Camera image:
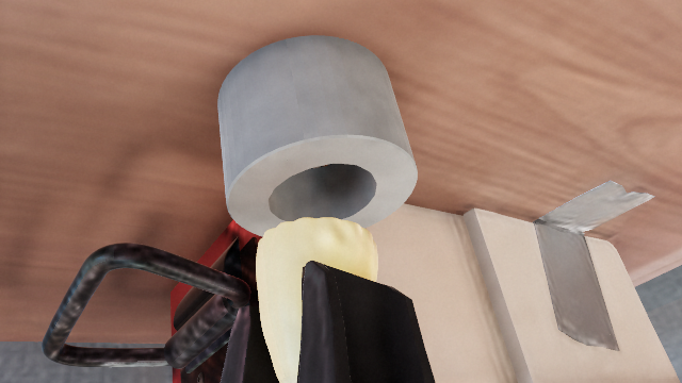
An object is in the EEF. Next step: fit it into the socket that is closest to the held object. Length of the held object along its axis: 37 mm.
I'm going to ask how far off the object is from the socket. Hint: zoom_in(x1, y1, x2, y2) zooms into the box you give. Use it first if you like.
zoom_in(170, 40, 470, 340)
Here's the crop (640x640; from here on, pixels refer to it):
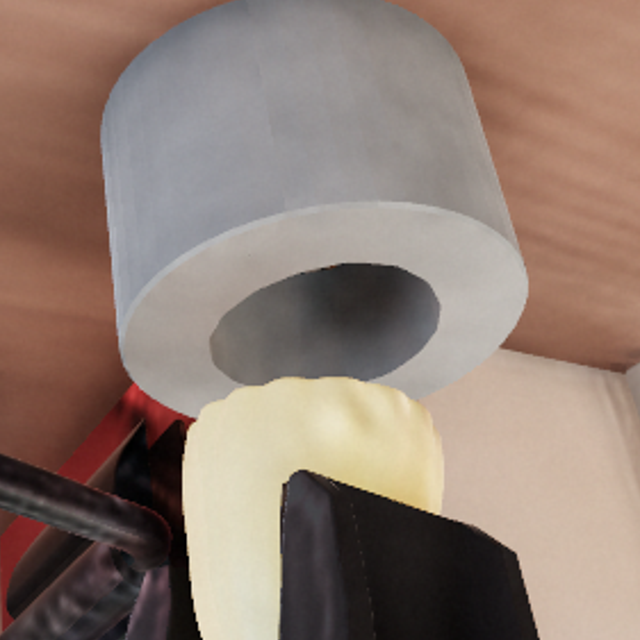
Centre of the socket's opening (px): [328, 333]
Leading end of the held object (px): [317, 435]
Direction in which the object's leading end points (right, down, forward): [0.01, -0.84, 0.54]
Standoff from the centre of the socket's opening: 19.9 mm
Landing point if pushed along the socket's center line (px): [293, 301]
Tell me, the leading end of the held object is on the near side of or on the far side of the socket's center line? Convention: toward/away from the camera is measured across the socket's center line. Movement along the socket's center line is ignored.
Near side
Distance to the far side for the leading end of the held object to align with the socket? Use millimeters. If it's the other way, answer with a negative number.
9.7
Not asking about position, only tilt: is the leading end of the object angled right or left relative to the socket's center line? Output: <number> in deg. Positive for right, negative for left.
11
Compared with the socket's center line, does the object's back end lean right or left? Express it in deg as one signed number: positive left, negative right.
11
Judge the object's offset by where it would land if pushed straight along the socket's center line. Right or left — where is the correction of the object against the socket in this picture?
Right
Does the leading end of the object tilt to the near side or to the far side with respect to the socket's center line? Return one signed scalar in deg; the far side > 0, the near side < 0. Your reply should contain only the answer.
2
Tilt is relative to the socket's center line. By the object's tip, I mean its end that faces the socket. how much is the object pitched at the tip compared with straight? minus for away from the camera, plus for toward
-2°
